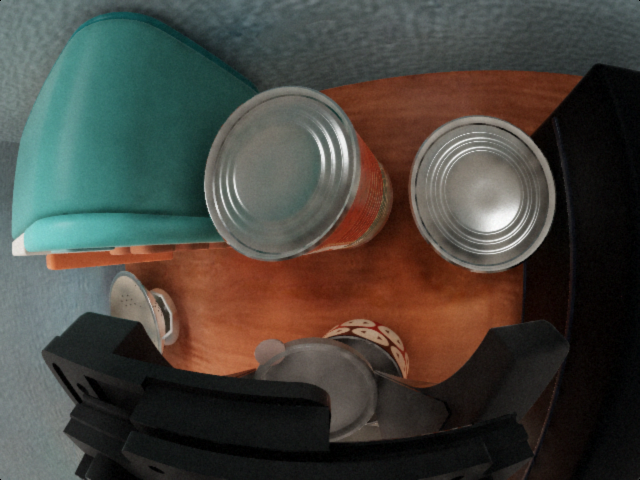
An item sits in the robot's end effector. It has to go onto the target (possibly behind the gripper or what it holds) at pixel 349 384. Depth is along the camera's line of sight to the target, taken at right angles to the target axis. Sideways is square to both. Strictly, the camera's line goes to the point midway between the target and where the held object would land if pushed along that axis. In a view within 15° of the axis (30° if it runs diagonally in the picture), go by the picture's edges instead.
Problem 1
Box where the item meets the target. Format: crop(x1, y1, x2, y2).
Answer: crop(170, 220, 430, 480)
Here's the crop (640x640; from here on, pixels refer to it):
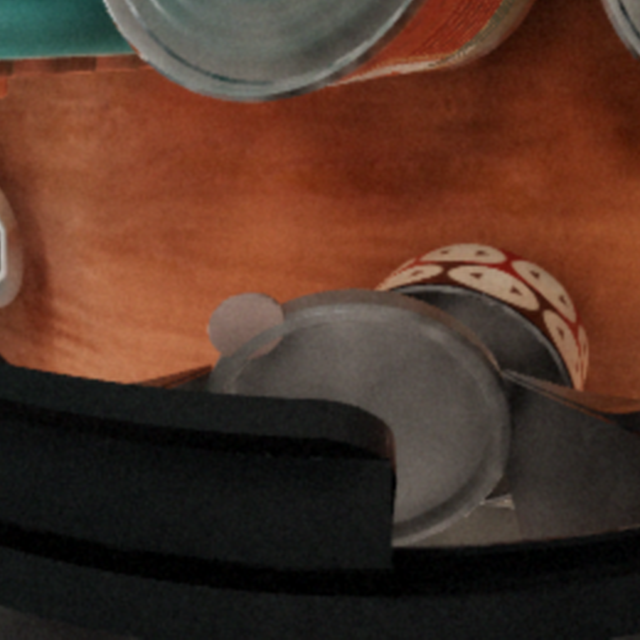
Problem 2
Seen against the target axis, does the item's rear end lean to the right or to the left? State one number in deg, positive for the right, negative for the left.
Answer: 20
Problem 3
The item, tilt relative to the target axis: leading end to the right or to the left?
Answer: Left
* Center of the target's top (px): (441, 404)
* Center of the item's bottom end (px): (356, 420)
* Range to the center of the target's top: 16.6 cm
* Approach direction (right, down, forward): [0.38, -0.02, 0.93]
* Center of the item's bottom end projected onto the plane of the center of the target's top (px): (382, 389)
